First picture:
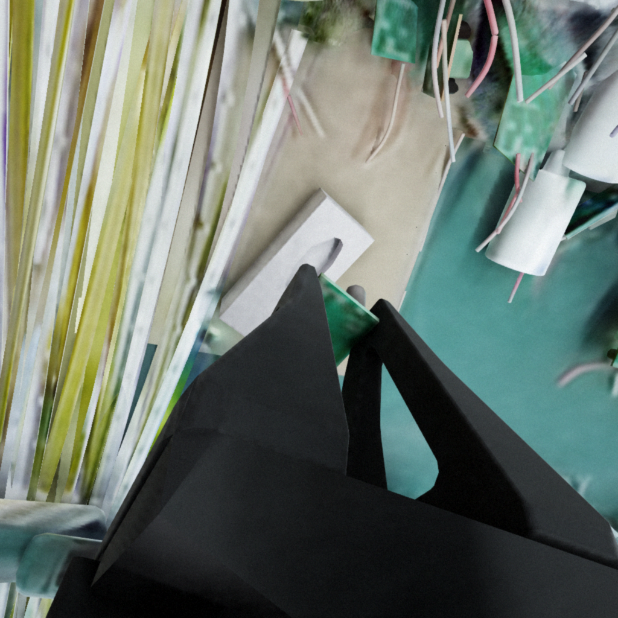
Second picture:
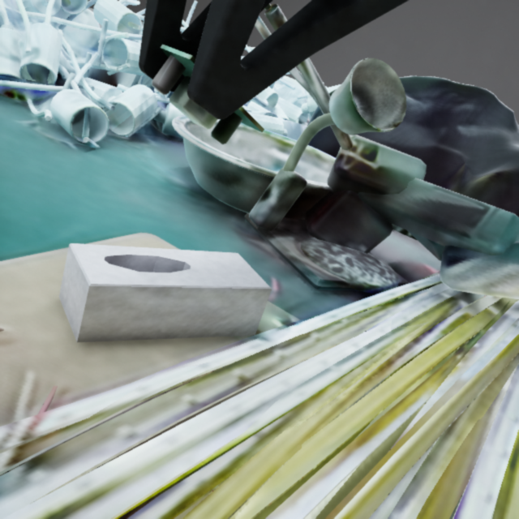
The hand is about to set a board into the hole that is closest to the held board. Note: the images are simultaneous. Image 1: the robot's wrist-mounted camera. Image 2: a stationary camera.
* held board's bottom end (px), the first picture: [323, 305]
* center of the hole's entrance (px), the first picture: [312, 265]
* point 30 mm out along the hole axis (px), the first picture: [322, 293]
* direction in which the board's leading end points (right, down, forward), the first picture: [0.08, -0.76, 0.65]
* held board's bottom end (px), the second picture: [189, 117]
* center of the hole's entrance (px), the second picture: [149, 263]
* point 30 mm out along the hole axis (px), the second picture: [170, 182]
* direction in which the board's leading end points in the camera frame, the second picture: [-0.55, 0.83, -0.02]
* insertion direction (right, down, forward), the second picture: [-0.30, 0.88, 0.38]
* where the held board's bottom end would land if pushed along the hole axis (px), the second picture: [148, 271]
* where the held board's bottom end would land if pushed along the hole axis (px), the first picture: [306, 253]

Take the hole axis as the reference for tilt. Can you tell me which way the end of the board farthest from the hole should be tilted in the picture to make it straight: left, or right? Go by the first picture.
Right

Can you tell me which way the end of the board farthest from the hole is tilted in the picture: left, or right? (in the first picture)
Left

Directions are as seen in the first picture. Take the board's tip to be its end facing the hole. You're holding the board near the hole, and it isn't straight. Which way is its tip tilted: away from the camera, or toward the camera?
toward

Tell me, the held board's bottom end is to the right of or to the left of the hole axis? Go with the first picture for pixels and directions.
left

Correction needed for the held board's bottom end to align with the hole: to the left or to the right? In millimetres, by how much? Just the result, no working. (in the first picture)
0.8 mm right

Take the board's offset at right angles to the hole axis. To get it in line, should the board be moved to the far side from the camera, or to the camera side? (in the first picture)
To the far side from the camera, 6.0 mm.

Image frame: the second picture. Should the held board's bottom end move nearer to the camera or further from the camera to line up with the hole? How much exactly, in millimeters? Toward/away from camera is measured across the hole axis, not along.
6.0 mm further

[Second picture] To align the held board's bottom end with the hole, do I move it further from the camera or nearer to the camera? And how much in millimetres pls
6.0 mm further

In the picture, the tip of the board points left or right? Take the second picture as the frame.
left
